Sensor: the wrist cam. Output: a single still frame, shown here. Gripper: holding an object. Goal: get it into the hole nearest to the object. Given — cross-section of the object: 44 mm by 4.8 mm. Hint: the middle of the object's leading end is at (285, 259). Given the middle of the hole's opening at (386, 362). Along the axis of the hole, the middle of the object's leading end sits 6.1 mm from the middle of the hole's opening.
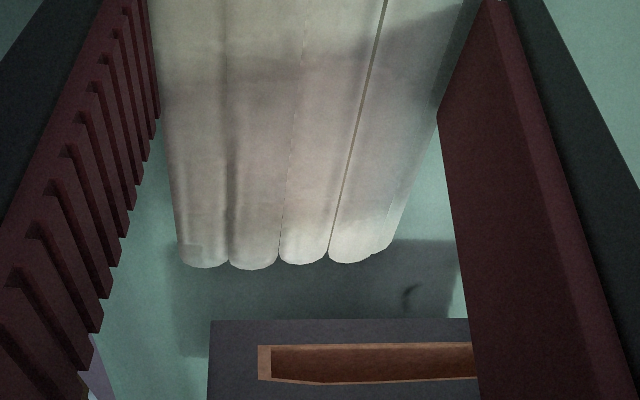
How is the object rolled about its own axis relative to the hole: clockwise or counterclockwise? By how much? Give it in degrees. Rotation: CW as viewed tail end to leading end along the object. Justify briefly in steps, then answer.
Across its leading end, its midline runs from (191, 263) to (374, 255)
Matched to the hole, that would run from (191, 259) to (375, 259)
So it's rolled about 3° counterclockwise
Answer: 3 degrees counterclockwise
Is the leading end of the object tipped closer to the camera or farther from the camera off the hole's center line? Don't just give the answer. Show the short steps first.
Leading end at (285, 259)
50 mm back along its center line: (310, 71)
If it were straight, that would be at (314, 62)
The difference has a component of 9.1 px closer to the camera
At about 4.1 px/mm, that's 9.1 / 4.1 = 2.2 mm
Its tail end leans asin(2.2 / 50) = 3° that way, so its leading end points farther from the camera
Answer: Farther
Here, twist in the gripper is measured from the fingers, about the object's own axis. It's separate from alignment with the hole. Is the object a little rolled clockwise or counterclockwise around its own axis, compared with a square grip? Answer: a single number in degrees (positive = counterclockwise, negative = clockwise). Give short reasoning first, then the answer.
Across its leading end, its midline runs from (191, 263) to (374, 255)
Square in the fingers, that would run from (192, 251) to (376, 266)
So it's rolled about 8° counterclockwise
Answer: 8
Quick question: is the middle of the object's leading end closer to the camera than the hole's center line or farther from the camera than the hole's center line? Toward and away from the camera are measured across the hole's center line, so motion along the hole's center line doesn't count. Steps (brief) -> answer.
Leading end at (285, 259), hole at (386, 362)
Gap along the axis ≈ 6.1 mm
Pushed straight in, it lands at (283, 275)
Its miss has a component of 52.9 px farther from the camera
Scale that way ≈ 4.1 px/mm
Offset = 52.9 / 4.1 = 12.9 mm
Answer: Farther
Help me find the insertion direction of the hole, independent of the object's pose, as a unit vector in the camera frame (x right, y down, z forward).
[-0.13, 0.66, 0.74]
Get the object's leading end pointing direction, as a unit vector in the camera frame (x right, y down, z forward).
[-0.12, 0.63, 0.77]
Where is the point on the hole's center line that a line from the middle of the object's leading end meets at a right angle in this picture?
(393, 348)
